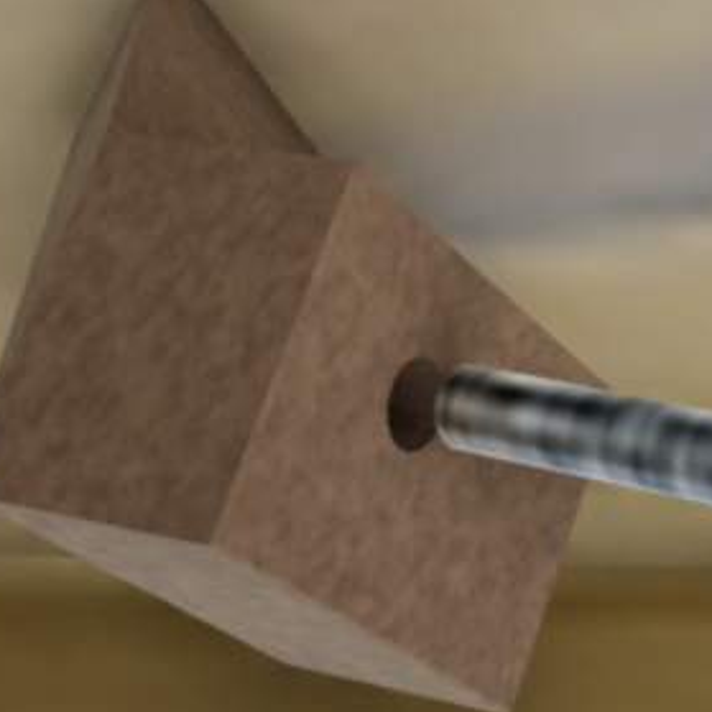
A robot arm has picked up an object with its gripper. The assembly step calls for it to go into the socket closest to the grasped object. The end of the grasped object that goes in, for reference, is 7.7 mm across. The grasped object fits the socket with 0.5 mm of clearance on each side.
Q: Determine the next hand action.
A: Tilt the object's rear end 4° away from the camera, pivoting on its leading end. Shift the object 0.1 cm down in the image and 0.2 cm toward the camera. Then guide it straight in.
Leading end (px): x=455, y=404
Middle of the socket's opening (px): x=416, y=404
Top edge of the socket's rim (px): x=425, y=356
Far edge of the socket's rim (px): x=444, y=409
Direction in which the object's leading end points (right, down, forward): [-0.86, -0.16, 0.49]
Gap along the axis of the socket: 0.3 cm
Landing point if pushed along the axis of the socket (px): x=427, y=400
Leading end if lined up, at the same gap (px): x=444, y=409
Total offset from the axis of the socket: 0.2 cm
